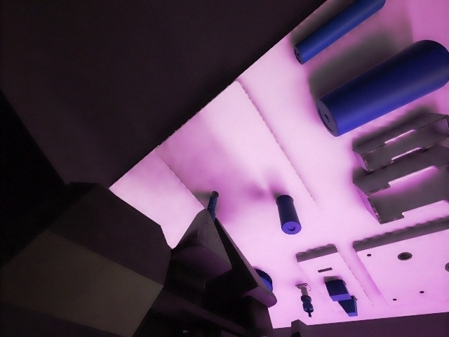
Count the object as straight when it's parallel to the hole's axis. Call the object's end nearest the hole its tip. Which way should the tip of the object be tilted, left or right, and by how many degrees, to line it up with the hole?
Right, 5.4 degrees
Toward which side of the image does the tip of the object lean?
Left
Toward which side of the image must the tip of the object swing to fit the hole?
Right
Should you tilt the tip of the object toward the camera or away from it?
away
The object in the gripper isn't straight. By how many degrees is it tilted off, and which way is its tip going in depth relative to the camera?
11.5°, tip toward the camera
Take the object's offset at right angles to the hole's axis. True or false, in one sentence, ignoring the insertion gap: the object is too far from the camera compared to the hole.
True, it is too far from the camera.
